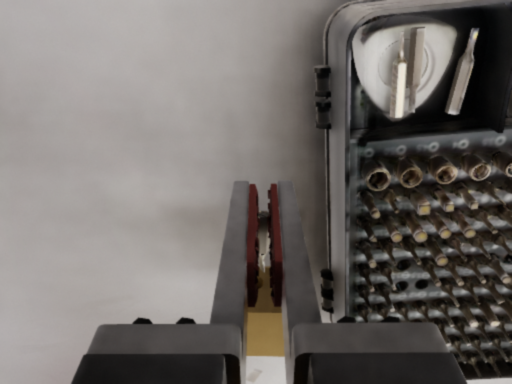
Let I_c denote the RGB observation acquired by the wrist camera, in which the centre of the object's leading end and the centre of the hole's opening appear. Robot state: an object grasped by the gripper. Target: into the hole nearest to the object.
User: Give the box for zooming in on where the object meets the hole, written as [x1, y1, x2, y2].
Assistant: [200, 190, 320, 310]
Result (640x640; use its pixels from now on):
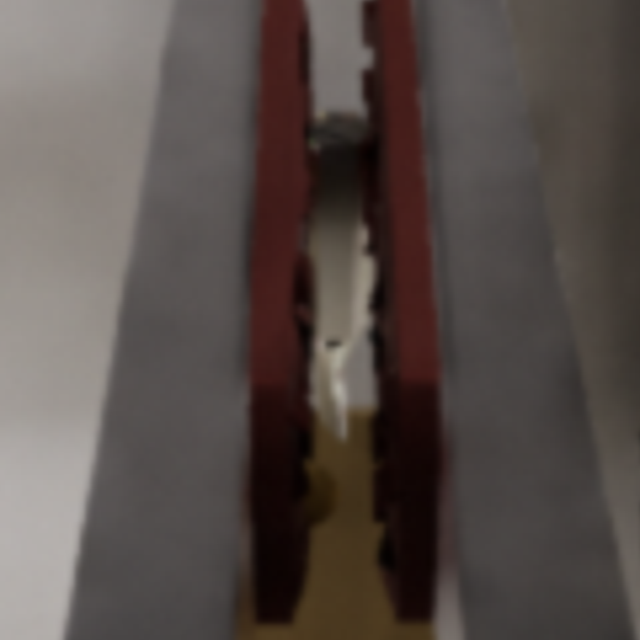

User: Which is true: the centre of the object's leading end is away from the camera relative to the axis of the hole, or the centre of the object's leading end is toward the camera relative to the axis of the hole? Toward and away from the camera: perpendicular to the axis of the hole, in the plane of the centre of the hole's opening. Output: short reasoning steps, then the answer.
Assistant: Leading end at (330, 426), hole at (304, 495)
Gap along the axis ≈ 5.4 mm
Pushed straight in, it lands at (335, 469)
Its miss has a component of 23.1 px away from the camera
Scale that way ≈ 11.73 px/mm
Offset = 23.1 / 11.73 = 2.0 mm
So: away

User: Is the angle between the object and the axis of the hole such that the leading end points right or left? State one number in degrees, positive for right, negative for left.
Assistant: -6

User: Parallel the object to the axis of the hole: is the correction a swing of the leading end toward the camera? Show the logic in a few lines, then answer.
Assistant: If it were straight, the object would be seen about 35° from end-on
It's seen about 48° from end-on
Its rear end leans 48 - 35 = 13° away from the camera, so its leading end points toward the camera
So: no

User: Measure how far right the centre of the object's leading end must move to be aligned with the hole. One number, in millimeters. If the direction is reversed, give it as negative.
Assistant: -2.5

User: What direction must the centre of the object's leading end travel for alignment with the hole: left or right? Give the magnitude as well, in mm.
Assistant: left, 2.5 mm
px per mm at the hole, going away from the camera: 11.8
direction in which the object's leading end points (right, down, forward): [-0.01, 0.86, 0.51]
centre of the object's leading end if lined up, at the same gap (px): (298, 453)
